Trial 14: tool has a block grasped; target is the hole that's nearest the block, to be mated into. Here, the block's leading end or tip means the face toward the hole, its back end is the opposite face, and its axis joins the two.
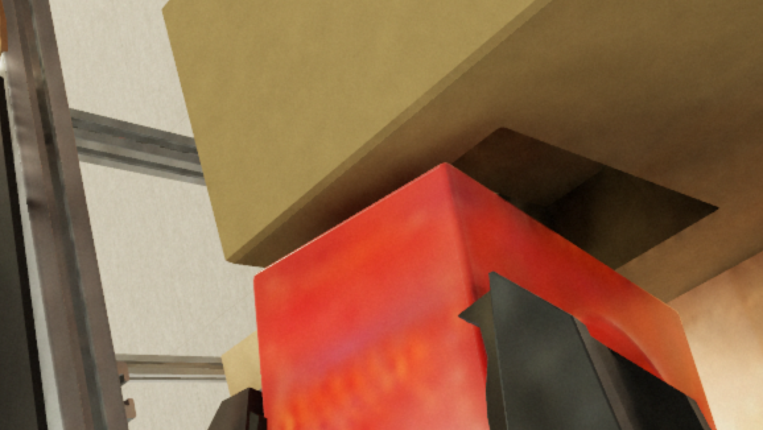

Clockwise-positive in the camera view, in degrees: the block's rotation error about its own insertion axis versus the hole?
7°
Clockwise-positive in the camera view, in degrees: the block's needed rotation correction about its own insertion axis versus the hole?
-7°
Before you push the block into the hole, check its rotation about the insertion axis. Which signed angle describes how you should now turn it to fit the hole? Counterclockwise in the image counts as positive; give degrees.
+7°
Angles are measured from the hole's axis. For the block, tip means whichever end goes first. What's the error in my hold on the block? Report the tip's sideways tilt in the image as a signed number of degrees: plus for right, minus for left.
6°
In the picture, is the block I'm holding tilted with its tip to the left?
No
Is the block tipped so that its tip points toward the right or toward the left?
Its tip points toward the right.
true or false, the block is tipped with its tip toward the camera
false
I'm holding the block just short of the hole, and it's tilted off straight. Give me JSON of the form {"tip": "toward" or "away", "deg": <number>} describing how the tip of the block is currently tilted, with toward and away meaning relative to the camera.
{"tip": "away", "deg": 7}
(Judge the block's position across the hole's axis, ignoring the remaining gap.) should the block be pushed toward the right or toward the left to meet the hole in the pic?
toward the right
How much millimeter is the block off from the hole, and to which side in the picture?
11 mm to the left
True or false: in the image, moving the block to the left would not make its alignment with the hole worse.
False
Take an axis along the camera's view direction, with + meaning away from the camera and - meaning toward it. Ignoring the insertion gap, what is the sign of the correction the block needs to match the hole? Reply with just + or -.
+
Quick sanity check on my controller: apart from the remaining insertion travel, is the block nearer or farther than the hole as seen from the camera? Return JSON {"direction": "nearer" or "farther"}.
{"direction": "nearer"}
